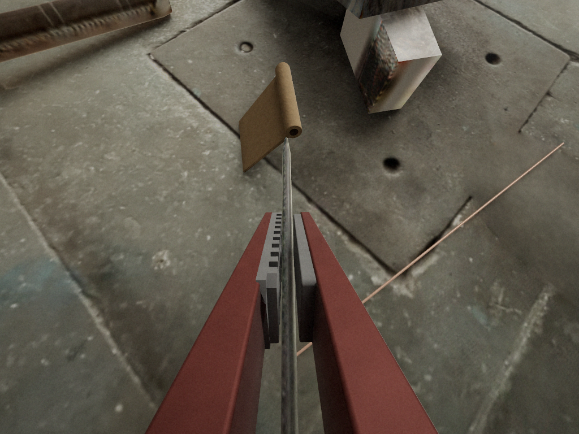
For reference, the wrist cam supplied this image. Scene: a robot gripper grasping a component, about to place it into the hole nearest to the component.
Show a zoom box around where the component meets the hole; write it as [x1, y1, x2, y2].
[230, 90, 330, 190]
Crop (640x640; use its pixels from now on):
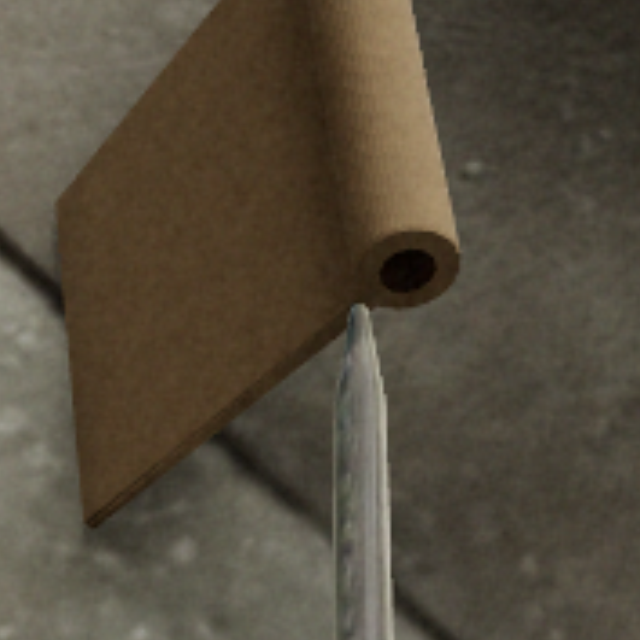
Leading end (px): (358, 312)
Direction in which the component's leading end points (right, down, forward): [-0.02, -0.88, 0.48]
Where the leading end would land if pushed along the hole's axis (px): (353, 278)
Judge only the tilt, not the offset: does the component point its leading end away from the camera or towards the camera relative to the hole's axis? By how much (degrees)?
Away, 15.2°
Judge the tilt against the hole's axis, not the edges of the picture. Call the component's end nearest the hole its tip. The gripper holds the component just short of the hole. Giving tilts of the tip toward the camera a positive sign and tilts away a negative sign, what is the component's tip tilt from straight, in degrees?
-15.2°
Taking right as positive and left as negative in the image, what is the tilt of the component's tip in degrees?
5.2°
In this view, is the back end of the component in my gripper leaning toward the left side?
Yes
